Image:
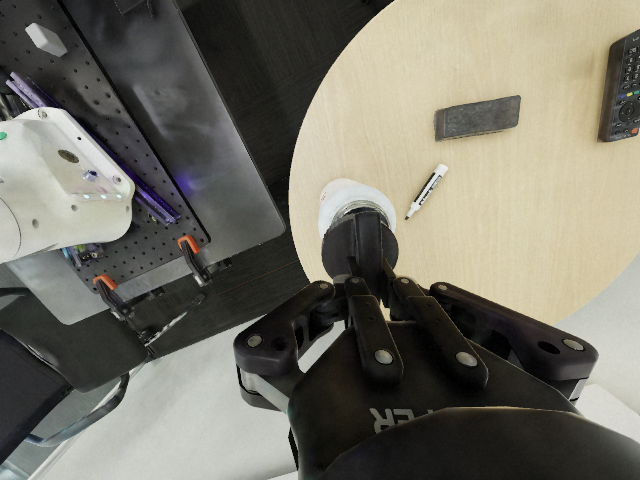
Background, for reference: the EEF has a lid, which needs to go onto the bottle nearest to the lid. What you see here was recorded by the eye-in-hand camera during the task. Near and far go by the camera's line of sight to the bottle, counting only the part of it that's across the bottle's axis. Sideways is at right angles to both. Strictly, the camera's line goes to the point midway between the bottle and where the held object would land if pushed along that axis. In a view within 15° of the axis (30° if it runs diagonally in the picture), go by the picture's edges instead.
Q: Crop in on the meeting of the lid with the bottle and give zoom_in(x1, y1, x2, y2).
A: zoom_in(280, 170, 410, 300)
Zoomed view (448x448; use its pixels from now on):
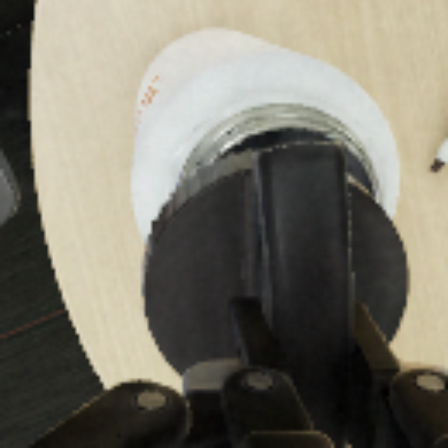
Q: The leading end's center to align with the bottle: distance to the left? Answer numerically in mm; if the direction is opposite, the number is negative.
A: -11.3
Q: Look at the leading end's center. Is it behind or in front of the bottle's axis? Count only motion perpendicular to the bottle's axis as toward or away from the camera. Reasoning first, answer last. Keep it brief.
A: Leading end at [263, 264], bottle at [284, 219]
Gap along the axis ≈ 12.5 mm
Pushed straight on, it lands at [256, 250]
Its miss has a component of 14.5 px away from the viewer
Scale that way ≈ 3.19 px/mm
Offset = 14.5 / 3.19 = 4.5 mm
Answer: Behind
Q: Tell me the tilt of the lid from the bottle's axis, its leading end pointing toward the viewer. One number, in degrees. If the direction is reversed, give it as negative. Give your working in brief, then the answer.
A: Leading end at [263, 264]
50 mm back along its center line: [297, 346]
If it were straight, that would be at [298, 344]
The difference has a component of 1.7 px away from the viewer
At about 4.16 px/mm, that's 1.7 / 4.16 = 0.4 mm
Its back end leans asin(0.4 / 50) = 0° that way
Answer: 0
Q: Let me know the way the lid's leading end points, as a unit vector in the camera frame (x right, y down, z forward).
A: [0.01, -0.32, 0.95]
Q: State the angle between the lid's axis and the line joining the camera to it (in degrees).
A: 22°
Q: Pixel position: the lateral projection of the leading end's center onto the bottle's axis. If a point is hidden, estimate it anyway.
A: [292, 232]
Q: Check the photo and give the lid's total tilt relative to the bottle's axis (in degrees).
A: 1°
